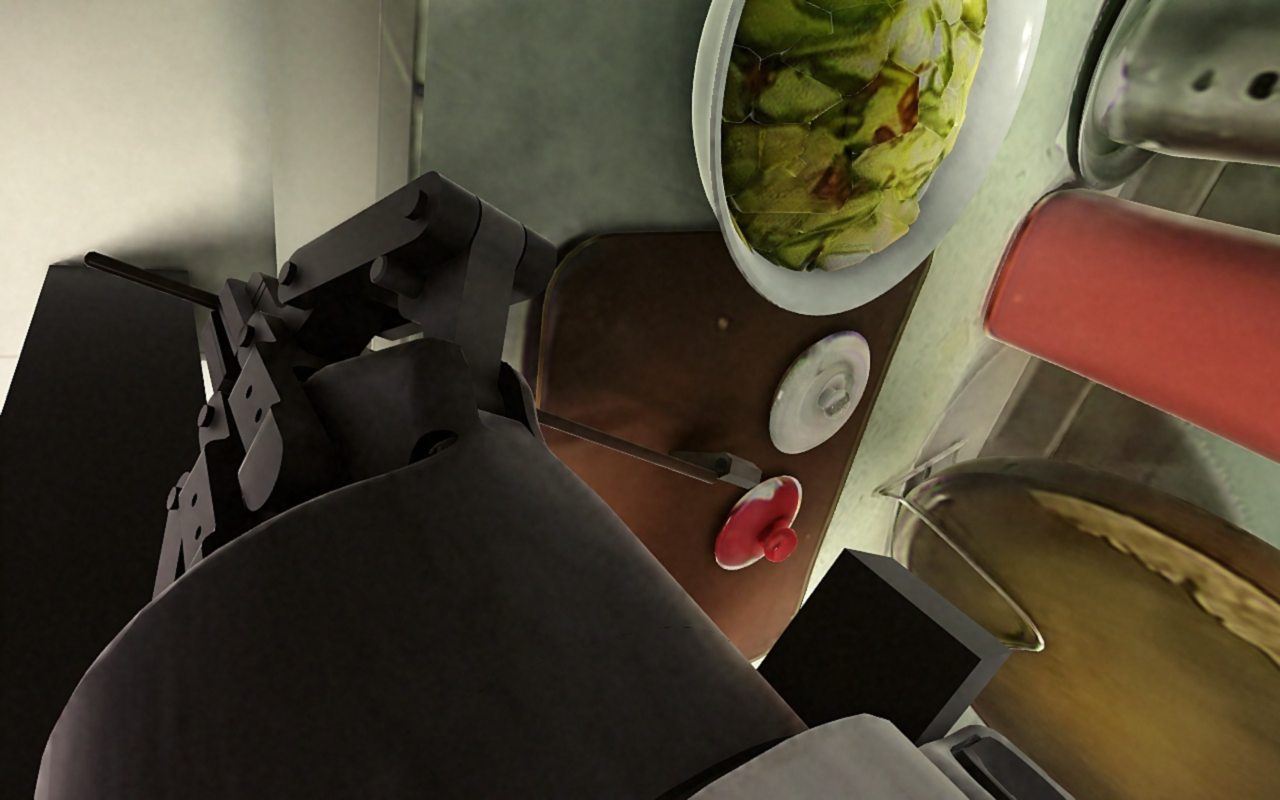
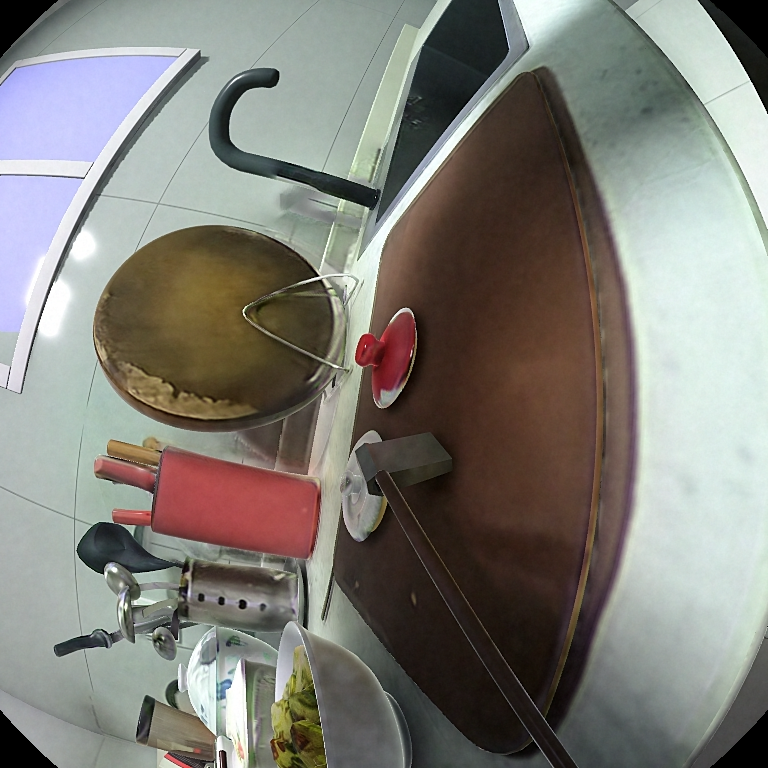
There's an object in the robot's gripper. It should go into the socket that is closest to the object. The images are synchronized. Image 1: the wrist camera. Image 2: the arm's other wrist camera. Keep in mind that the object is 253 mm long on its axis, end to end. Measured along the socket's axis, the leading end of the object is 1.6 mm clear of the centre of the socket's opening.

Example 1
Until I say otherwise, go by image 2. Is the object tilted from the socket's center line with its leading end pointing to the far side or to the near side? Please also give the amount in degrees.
1° to the near side

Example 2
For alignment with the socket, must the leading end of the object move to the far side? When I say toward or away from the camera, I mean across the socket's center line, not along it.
yes

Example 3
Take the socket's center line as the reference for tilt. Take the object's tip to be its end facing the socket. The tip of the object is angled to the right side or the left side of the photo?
It is angled to the left side.

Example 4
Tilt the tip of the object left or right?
Right
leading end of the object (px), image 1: (714, 478)
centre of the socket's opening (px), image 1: (721, 464)
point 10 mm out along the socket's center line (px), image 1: (710, 460)
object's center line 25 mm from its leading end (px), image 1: (684, 467)
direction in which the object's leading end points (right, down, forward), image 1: [0.68, 0.30, 0.67]
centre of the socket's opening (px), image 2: (380, 485)
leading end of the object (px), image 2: (380, 473)
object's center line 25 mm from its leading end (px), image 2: (399, 506)
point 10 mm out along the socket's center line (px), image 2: (385, 497)
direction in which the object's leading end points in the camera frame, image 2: [-0.30, -0.31, 0.90]
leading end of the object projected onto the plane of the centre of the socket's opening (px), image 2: (379, 471)
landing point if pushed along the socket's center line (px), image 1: (716, 479)

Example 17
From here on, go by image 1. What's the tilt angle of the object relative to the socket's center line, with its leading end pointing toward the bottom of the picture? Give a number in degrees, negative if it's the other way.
0
